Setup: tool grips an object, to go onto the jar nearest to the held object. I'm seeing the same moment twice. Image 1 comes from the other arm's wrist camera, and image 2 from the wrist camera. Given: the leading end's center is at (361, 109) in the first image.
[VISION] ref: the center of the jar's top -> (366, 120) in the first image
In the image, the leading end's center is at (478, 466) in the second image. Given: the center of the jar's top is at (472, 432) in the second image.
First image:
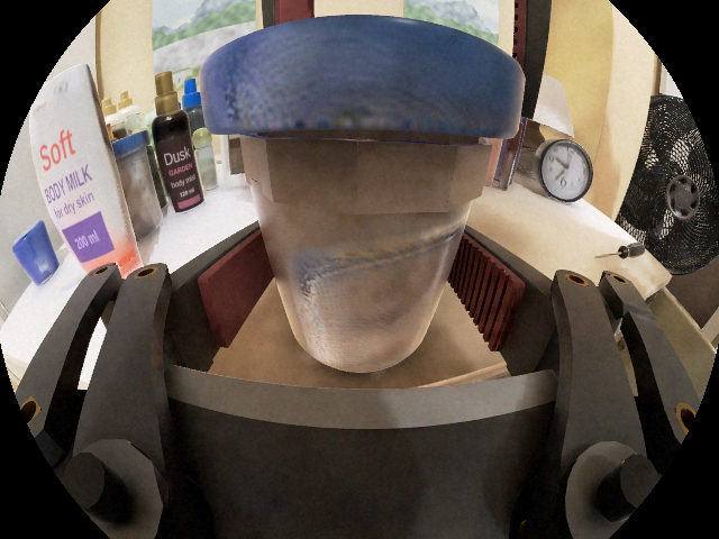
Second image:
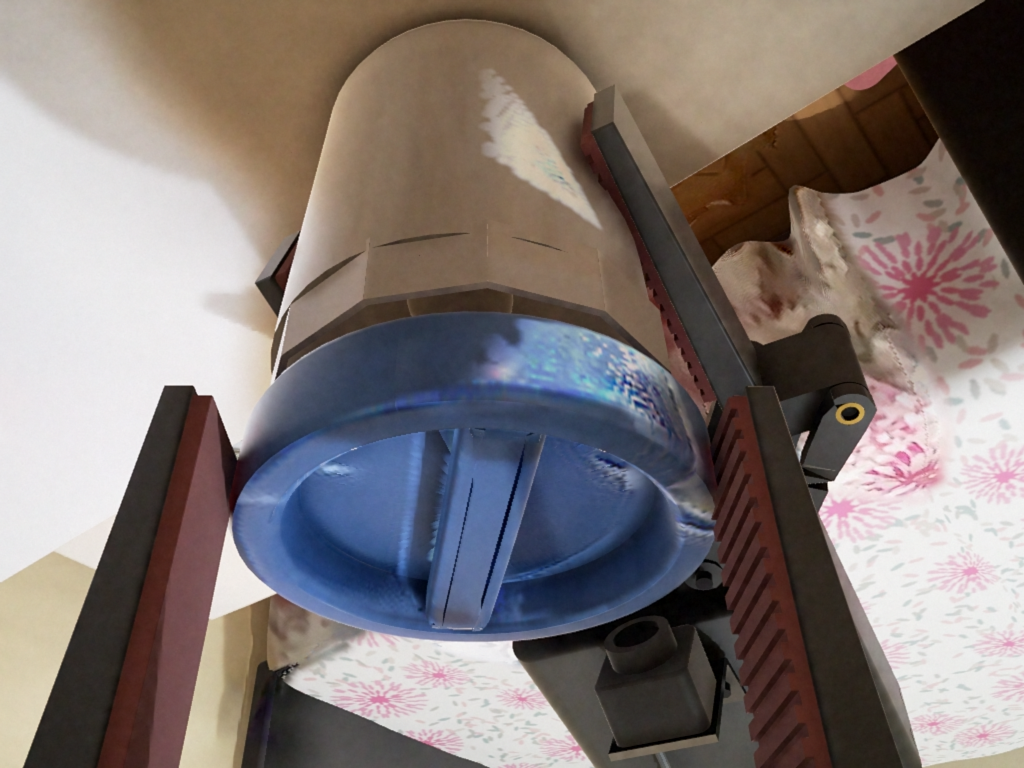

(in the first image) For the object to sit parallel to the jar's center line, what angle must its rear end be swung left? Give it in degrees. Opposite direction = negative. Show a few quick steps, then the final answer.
Leading end at (361, 109)
10 mm back along its center line: (362, 77)
If it were straight, that would be at (362, 78)
The difference has a component of 0.4 px left
At about 3.52 px/mm, that's 0.4 / 3.52 = 0.1 mm
Its rear end leans asin(0.1 / 10) = 1° that way, so its leading end points right
=> -1
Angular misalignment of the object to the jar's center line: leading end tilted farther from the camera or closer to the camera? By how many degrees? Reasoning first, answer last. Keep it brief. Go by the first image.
If it were straight, the object would be seen about 87° from end-on
It's seen about 86° from end-on
Its rear end leans 87 - 86 = 1° closer to the camera, so its leading end points farther from the camera
=> Farther, 1°
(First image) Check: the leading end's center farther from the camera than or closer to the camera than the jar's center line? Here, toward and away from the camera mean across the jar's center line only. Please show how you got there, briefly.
The first image: leading end at (361, 109), jar at (366, 120)
The second image: leading end at (478, 466), jar at (472, 432)
Let g be the gap along the axis, d the offset away from the first image's camera, and s the offset to the right in the first image
s ≈ -1.6 mm
In the first image it looks 3.4 mm out along the axis: 1.0 g + 0.09 d = 3.4
In the second image it looks 6.4 mm out along the axis: 0.8 g - 0.53 d - 0.3 s = 6.4
Solving: g = 3.9 mm, d = -5.3 mm
=> Closer
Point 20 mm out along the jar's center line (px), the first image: (368, 61)
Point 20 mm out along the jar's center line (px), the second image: (471, 523)
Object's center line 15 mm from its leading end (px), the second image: (478, 535)
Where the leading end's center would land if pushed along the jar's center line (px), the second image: (478, 449)
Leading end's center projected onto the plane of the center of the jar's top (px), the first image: (361, 122)
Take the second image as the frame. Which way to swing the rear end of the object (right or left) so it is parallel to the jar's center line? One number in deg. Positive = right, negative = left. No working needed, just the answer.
0
